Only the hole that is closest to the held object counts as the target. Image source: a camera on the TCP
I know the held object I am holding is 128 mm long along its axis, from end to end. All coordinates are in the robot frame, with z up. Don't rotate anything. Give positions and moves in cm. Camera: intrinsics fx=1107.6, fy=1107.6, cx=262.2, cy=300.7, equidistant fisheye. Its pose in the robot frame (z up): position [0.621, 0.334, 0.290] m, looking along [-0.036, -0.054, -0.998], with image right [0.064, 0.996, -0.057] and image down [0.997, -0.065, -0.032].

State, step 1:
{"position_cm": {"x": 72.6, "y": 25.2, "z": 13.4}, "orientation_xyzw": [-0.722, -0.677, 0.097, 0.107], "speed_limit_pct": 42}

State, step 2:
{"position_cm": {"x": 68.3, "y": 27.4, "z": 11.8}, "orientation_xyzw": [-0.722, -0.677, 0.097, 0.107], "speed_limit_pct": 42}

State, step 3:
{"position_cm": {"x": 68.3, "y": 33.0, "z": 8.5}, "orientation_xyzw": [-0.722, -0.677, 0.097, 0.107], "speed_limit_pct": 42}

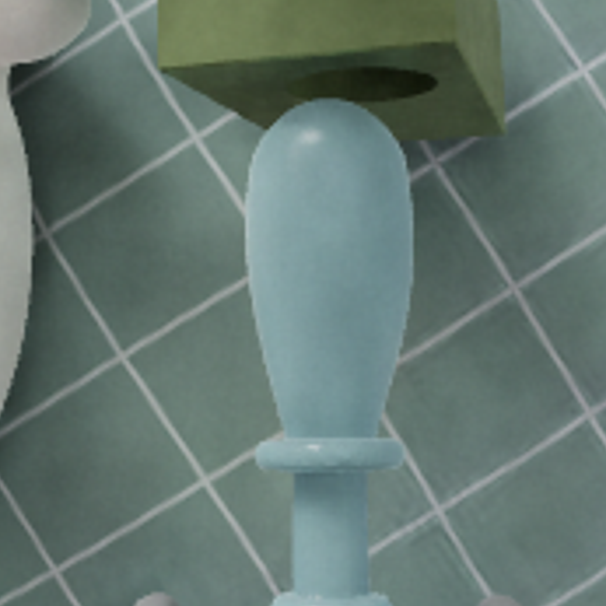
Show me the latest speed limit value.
42%

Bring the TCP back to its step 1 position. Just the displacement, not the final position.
{"x": 4.3, "y": -7.8, "z": 4.9}
